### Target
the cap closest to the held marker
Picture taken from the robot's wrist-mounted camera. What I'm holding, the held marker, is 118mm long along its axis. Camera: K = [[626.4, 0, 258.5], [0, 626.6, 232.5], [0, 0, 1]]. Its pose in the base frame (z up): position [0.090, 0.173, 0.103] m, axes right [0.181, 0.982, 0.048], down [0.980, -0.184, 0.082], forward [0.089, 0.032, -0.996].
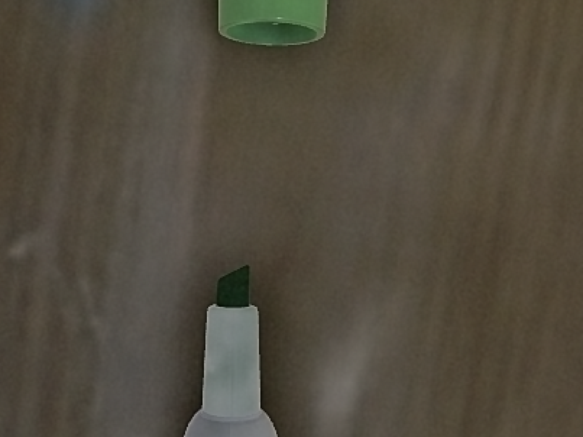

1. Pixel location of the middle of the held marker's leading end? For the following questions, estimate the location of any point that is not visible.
[239, 264]
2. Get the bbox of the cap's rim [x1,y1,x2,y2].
[226, 21, 317, 44]
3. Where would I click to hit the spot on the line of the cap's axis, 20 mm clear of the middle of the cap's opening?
[267, 170]
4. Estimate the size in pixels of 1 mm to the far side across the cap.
1.7
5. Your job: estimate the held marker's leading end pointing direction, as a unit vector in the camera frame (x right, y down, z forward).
[0.02, -1.00, -0.01]
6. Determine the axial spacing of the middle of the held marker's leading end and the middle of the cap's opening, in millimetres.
34.8
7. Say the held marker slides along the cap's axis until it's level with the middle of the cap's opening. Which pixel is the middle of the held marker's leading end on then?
[245, 39]
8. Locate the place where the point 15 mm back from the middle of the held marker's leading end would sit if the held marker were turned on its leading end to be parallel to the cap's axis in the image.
[236, 357]
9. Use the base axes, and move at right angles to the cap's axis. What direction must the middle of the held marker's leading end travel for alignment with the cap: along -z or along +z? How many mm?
4.6 mm +z
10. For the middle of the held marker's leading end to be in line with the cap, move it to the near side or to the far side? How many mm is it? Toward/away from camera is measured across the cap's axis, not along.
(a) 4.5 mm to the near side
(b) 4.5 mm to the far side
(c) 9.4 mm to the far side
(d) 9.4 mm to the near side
a
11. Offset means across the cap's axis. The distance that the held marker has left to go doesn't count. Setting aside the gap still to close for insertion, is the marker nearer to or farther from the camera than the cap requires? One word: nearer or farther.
farther
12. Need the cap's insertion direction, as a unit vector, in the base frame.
[-0.98, 0.21, 0.00]
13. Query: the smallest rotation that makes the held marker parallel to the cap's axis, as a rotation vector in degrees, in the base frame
[1, 4, -1]
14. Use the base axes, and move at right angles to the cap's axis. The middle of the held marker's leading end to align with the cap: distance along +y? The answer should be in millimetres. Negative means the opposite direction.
3.6
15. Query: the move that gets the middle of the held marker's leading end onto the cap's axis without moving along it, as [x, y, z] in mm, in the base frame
[0.8, 3.6, 4.6]
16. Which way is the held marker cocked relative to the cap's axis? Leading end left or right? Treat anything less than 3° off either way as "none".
none
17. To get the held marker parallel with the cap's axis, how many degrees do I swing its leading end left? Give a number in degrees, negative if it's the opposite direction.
-1
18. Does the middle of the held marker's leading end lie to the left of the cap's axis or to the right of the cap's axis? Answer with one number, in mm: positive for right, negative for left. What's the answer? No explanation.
-3.8
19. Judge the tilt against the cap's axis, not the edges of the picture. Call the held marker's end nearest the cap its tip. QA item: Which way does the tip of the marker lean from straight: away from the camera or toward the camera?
The tip leans 4° away from the camera.
